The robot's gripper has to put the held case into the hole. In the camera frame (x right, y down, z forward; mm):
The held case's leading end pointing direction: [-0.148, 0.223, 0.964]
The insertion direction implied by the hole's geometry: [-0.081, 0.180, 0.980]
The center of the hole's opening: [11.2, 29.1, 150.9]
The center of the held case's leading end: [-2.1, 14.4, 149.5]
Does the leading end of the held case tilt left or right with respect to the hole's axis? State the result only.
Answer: left

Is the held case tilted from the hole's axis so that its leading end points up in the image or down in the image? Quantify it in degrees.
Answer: down, 3 degrees

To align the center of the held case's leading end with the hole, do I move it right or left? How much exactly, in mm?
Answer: right, 13.6 mm

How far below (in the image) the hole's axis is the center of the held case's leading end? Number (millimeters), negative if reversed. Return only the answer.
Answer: -14.2
